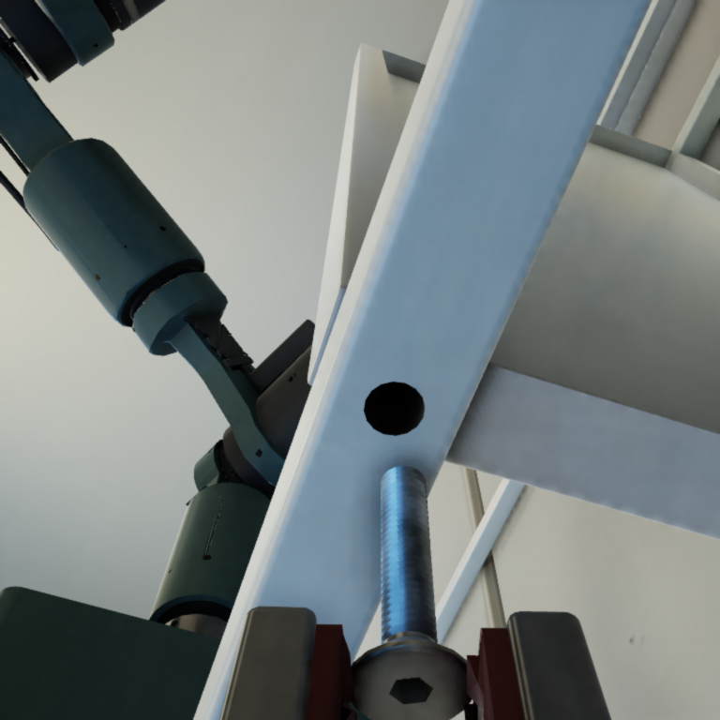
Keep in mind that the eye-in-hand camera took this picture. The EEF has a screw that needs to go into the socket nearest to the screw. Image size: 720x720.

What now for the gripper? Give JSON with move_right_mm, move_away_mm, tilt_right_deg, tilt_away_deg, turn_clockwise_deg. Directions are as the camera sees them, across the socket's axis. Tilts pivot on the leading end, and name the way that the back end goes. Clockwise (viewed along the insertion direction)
{"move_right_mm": -0.4, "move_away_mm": -7.3, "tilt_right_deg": 1, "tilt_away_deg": -7, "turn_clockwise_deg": 0}
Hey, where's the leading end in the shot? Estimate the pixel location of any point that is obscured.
[403, 479]
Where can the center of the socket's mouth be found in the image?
[394, 408]
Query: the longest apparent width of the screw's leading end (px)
45
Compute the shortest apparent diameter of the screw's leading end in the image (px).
34
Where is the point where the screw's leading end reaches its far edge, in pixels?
[404, 497]
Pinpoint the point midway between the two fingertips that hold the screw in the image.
[409, 695]
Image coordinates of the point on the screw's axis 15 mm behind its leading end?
[407, 587]
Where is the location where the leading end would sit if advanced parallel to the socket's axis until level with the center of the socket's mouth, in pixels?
[402, 468]
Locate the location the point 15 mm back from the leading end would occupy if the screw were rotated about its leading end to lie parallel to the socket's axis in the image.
[410, 571]
